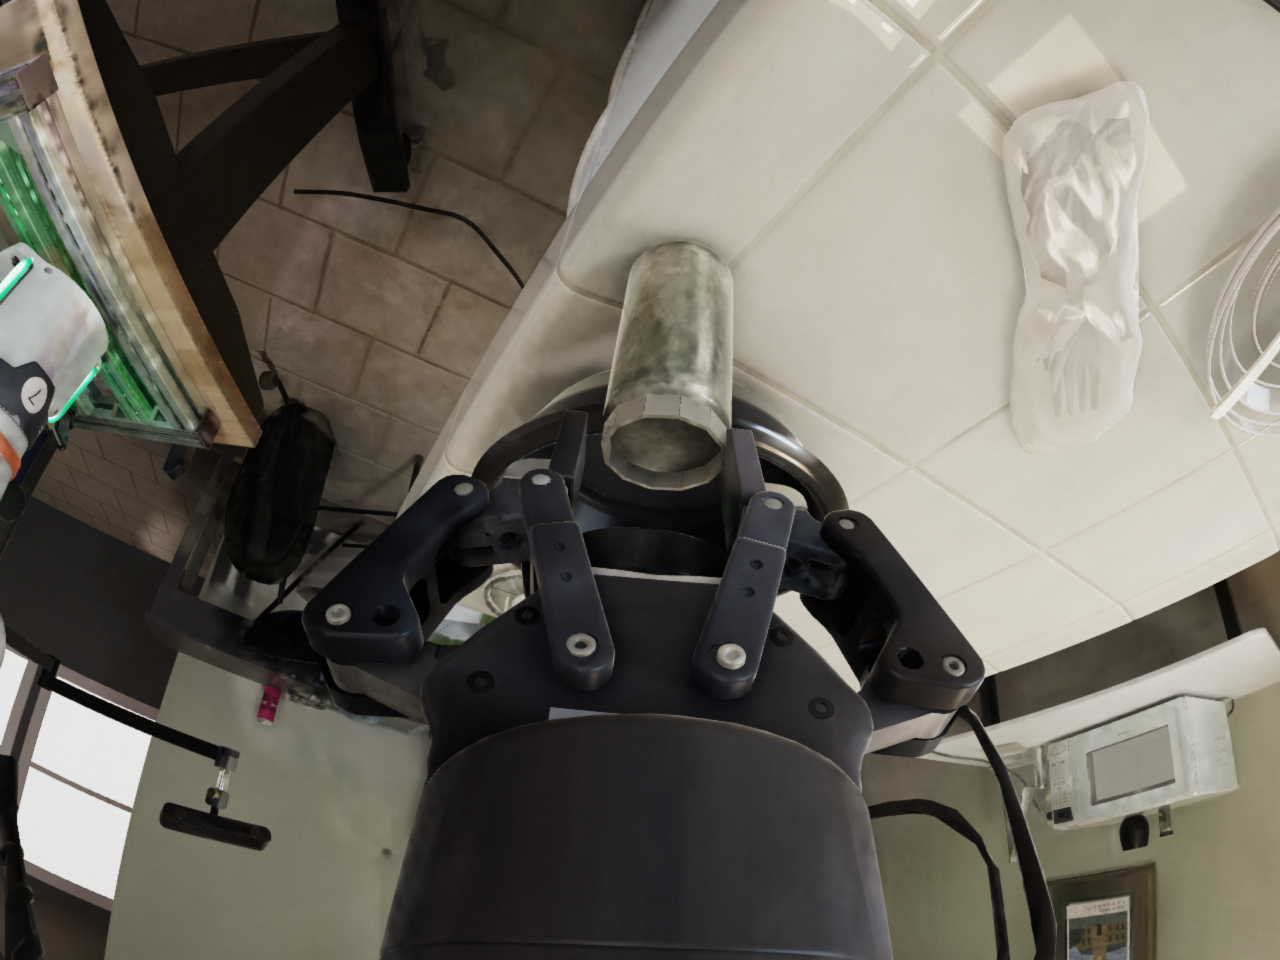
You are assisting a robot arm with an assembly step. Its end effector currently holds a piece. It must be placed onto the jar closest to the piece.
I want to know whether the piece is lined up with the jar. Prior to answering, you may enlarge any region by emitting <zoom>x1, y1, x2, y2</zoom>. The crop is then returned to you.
<zoom>510, 380, 870, 740</zoom>
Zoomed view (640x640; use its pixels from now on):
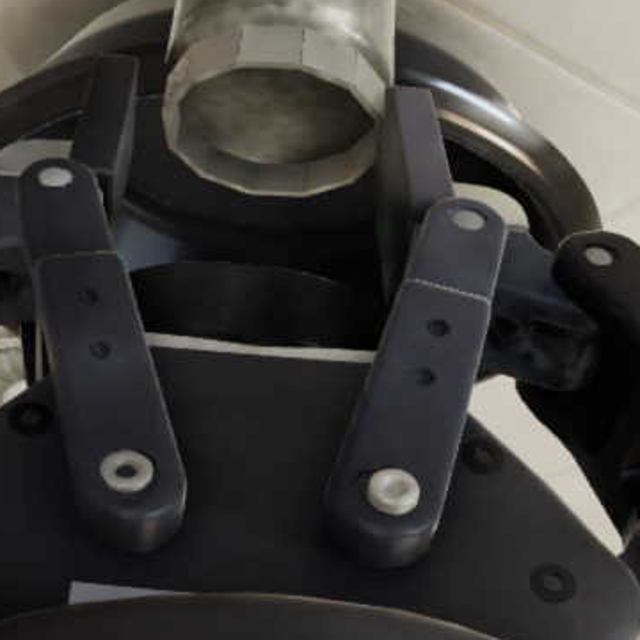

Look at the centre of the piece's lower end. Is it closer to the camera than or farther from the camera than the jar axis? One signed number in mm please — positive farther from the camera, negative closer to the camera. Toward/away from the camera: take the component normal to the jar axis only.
-3

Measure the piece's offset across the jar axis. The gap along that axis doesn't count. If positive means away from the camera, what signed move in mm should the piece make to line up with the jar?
+3 mm

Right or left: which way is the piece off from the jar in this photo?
It's off to the left.

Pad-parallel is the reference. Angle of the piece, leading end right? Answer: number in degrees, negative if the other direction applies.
1.8

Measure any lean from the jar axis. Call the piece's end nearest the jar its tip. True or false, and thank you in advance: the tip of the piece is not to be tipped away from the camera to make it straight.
False
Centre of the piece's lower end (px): (244, 316)
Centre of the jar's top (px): (273, 134)
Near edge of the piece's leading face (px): (249, 262)
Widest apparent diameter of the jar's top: 222 px
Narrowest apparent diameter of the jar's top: 134 px
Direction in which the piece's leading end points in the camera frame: [0.10, -0.89, 0.43]
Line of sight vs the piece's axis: 71.0 degrees
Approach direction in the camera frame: [0.10, -0.82, 0.57]
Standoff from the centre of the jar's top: 37 mm
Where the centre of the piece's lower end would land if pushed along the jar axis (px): (265, 123)
